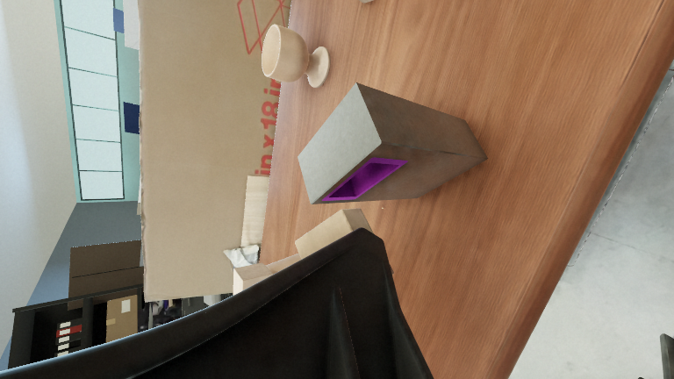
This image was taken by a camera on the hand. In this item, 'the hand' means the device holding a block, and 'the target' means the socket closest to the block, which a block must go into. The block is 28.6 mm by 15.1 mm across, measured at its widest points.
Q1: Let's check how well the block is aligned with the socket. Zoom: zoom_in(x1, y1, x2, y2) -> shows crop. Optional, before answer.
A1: zoom_in(170, 50, 450, 330)
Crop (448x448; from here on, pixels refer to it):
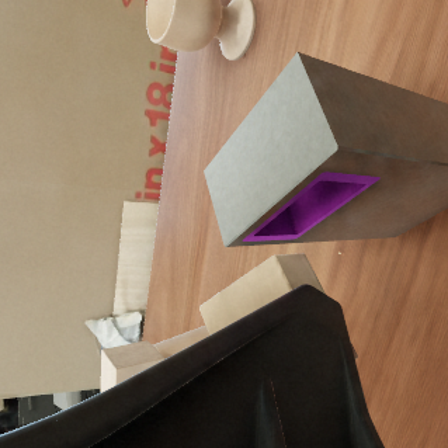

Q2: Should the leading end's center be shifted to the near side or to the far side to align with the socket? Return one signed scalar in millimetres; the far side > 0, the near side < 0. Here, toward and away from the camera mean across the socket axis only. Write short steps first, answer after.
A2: Leading end at [250, 279], socket at [307, 211]
Gap along the axis ≈ 15.0 mm
Pushed straight in, it lands at [236, 228]
Its miss has a component of 5.7 px to the near side
Scale that way ≈ 1.25 px/mm
Offset = 5.7 / 1.25 = 4.6 mm
Final answer: 4.6

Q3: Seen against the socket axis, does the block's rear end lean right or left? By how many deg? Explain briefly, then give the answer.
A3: Leading end at [250, 279]
10 mm back along its center line: [266, 314]
If it were straight, that would be at [261, 316]
The difference has a component of 5.5 px right
At about 3.89 px/mm, that's 5.5 / 3.89 = 1.4 mm
Its rear end leans asin(1.4 / 10) = 8° that way, so its leading end points left
Final answer: right, 8°

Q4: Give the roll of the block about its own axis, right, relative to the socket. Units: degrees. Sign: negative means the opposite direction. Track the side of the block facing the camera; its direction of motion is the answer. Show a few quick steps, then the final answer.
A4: Across its leading end, its midline runs from [216, 303] to [290, 252]
Matched to the socket, that would run from [226, 300] to [280, 254]
So it's rolled about 16° right
Final answer: 16

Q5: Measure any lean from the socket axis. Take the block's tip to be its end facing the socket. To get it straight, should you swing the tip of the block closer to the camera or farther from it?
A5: farther

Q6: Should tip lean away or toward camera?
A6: away

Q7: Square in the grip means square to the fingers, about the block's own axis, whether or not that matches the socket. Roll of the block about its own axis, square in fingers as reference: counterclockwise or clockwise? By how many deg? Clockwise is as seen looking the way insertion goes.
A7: clockwise, 6°

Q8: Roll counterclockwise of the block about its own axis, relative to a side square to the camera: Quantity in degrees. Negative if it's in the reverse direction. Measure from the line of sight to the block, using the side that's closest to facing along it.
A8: 36
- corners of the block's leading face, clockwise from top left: [197, 306], [273, 254], [305, 251], [233, 299]
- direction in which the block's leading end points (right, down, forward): [-0.42, -0.85, 0.32]
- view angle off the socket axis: 70°
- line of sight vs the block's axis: 77°
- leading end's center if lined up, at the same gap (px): [324, 259]
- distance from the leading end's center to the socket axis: 21.2 mm
